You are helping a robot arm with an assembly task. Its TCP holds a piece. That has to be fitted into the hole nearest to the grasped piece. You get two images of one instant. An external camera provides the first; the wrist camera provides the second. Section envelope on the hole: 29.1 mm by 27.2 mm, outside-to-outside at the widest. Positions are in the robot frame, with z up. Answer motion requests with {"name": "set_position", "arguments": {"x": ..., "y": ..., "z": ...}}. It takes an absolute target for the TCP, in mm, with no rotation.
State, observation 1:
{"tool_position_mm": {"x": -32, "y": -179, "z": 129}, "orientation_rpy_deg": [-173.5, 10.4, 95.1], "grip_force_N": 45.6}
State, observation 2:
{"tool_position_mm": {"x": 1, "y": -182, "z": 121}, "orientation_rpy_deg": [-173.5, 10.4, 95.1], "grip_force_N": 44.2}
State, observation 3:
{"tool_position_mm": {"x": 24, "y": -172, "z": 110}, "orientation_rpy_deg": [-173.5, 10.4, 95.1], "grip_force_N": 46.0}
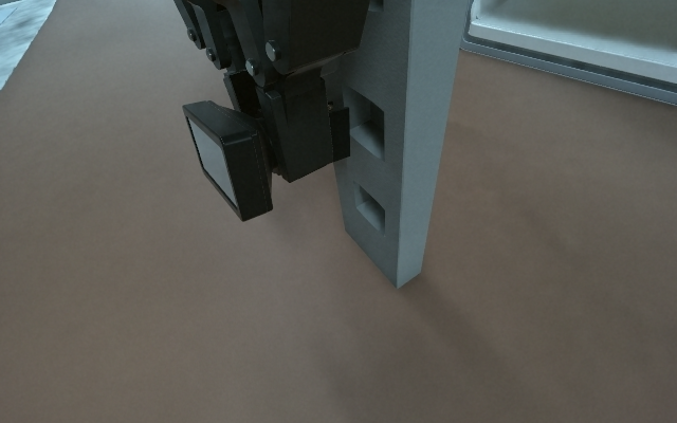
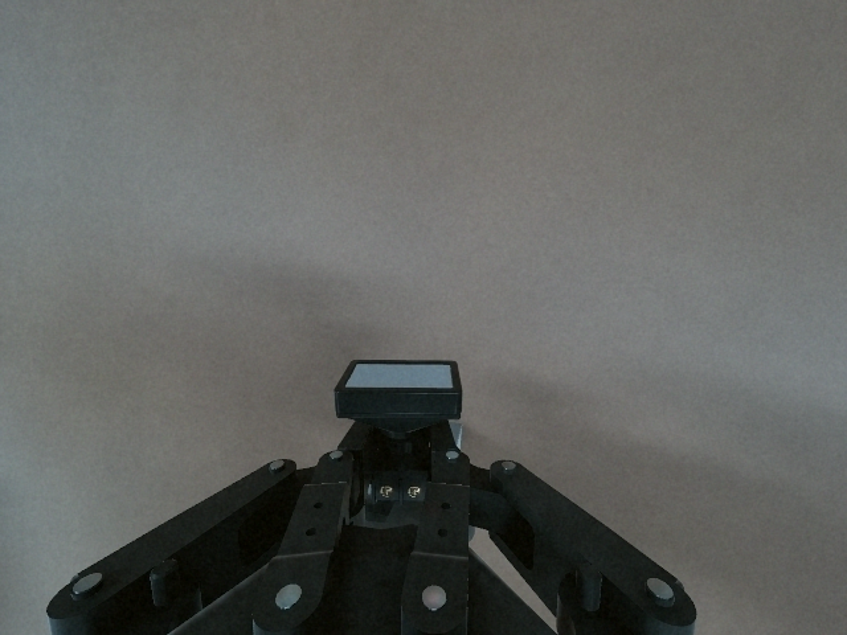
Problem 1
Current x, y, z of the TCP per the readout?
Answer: {"x": 24, "y": -172, "z": 110}
